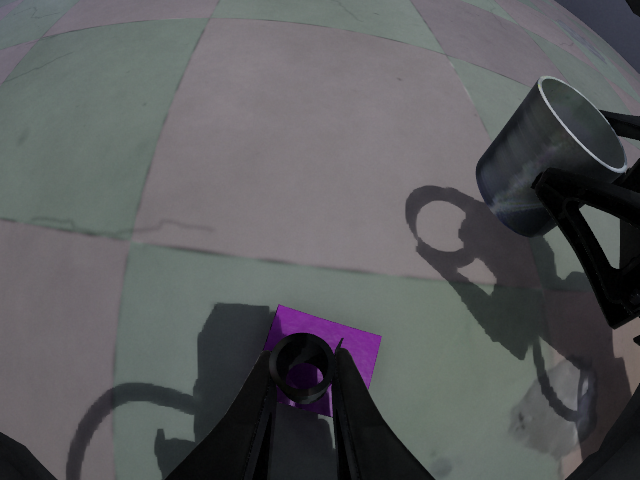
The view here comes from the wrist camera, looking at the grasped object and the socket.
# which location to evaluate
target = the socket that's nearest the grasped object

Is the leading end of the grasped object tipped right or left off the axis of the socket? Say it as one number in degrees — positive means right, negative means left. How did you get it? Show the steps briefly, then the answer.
Leading end at [304, 380]
30 mm back along its center line: [302, 367]
If it were straight, that would be at [314, 380]
The difference has a component of 11.4 px left
At about 3.51 px/mm, that's 11.4 / 3.51 = 3.2 mm
Its rear end leans asin(3.2 / 30) = 6° that way, so its leading end points right
So: 6
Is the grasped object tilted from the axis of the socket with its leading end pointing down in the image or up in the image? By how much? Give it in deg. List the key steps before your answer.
Leading end at [304, 380]
30 mm back along its center line: [302, 367]
If it were straight, that would be at [314, 380]
The difference has a component of 13.0 px up in the image
At about 3.43 px/mm, that's 13.0 / 3.43 = 3.8 mm
Its rear end leans asin(3.8 / 30) = 7° that way, so its leading end points down in the image
So: Down, 7°
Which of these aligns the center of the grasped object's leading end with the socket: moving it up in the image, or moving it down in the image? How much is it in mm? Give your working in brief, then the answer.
Leading end at [304, 380], socket at [313, 367]
Gap along the axis ≈ 17.7 mm
Pushed straight in, it lands at [301, 381]
Its miss has a component of 13.7 px down in the image
Scale that way ≈ 2.27 px/mm
Offset = 13.7 / 2.27 = 6.0 mm
So: Up, 6.0 mm
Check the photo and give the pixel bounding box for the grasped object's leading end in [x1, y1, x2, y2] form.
[280, 358, 328, 404]
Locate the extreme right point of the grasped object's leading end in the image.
[328, 380]
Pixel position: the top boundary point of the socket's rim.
[313, 342]
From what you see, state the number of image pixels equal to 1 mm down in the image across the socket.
2.3
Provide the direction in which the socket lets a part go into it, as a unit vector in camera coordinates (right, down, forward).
[-0.14, 0.43, 0.89]
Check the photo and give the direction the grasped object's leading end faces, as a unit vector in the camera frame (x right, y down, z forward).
[-0.03, 0.54, 0.84]
